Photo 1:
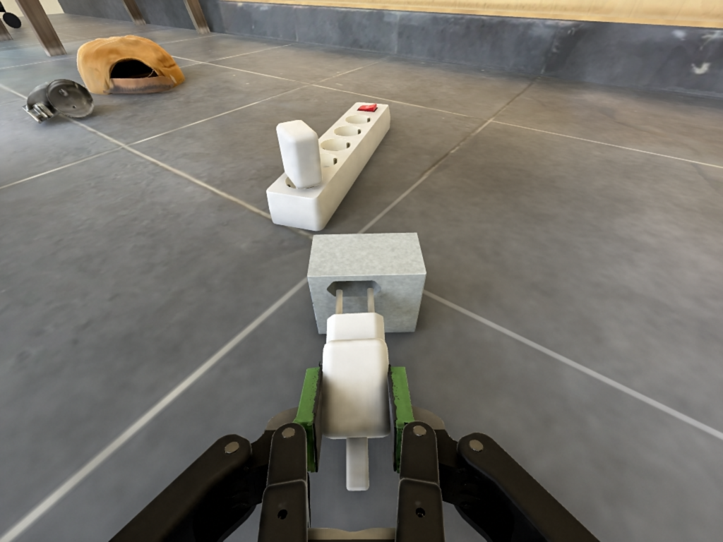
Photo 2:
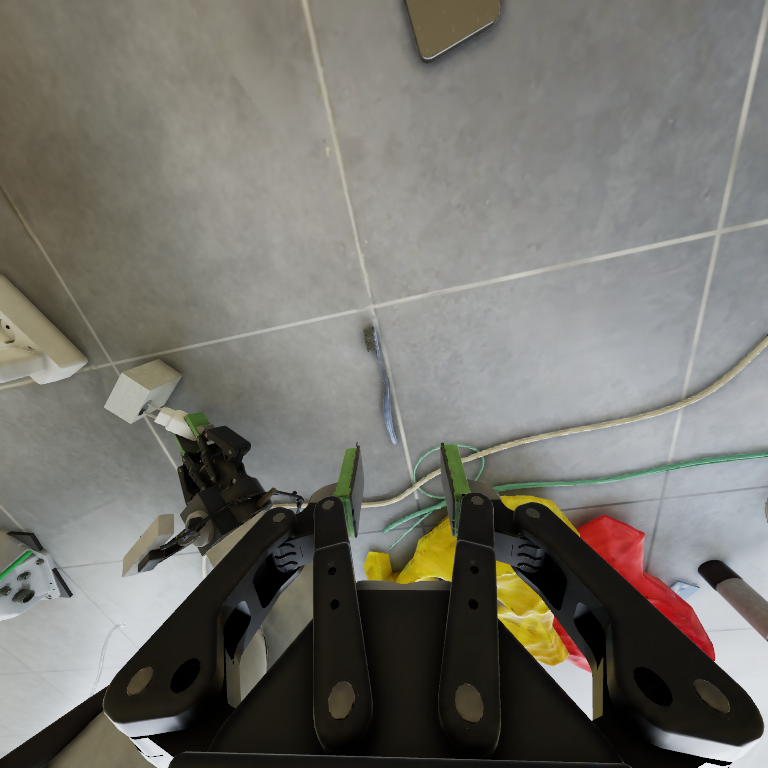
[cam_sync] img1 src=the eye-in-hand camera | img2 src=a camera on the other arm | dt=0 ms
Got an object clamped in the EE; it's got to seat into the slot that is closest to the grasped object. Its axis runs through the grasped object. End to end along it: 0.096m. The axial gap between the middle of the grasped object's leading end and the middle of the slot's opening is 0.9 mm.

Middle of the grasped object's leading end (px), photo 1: [354, 290]
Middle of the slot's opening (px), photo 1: [354, 288]
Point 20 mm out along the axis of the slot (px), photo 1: [354, 316]
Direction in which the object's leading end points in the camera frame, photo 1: [-0.03, -0.85, 0.53]
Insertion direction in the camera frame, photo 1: [-0.02, -0.71, 0.71]
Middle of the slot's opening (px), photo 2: [145, 407]
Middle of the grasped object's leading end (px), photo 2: [145, 407]
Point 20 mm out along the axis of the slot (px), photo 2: [158, 416]
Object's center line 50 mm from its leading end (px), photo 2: [183, 424]
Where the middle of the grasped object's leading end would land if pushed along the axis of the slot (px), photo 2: [145, 407]
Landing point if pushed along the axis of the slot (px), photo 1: [354, 289]
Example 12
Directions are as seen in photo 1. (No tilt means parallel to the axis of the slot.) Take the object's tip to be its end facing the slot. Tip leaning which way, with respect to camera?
Toward the camera.
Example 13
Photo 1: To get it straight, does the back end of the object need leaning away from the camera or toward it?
Toward the camera
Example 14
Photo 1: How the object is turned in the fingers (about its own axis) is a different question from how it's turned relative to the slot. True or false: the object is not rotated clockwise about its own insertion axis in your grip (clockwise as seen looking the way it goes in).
True
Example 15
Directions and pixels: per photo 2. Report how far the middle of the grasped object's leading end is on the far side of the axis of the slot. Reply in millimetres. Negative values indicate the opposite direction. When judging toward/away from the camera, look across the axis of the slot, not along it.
0
